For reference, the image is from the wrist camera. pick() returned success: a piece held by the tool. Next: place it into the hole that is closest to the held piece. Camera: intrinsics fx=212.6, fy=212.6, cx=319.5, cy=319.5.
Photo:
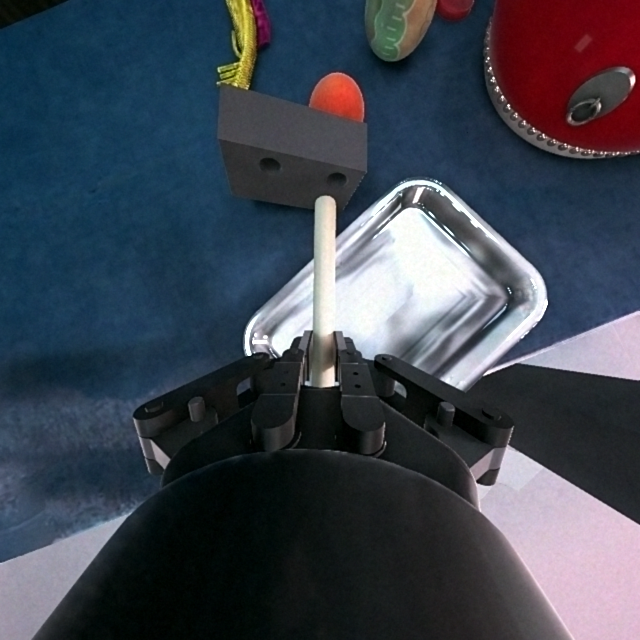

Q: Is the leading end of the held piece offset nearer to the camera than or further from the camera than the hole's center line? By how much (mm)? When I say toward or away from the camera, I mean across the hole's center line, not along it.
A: nearer, 7.8 mm
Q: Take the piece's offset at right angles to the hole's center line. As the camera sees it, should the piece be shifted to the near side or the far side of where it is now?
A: the far side
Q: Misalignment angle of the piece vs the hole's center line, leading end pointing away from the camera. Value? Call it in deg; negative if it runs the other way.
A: 1.4
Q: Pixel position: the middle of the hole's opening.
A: (336, 180)
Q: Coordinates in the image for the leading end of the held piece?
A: (325, 200)
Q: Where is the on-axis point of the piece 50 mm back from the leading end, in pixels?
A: (324, 260)
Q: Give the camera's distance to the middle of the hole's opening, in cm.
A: 21.6 cm
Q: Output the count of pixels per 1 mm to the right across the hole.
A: 1.2
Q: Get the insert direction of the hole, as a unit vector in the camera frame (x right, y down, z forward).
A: [0.02, -1.00, 0.07]
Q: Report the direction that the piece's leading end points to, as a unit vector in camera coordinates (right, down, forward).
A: [0.02, -0.99, 0.10]
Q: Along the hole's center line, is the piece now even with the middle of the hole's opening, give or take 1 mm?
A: no
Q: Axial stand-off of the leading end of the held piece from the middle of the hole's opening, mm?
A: 23.0 mm
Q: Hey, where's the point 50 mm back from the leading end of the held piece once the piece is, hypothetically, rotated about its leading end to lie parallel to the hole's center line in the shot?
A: (324, 260)
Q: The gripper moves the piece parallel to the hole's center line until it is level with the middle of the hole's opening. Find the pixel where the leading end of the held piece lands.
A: (325, 173)
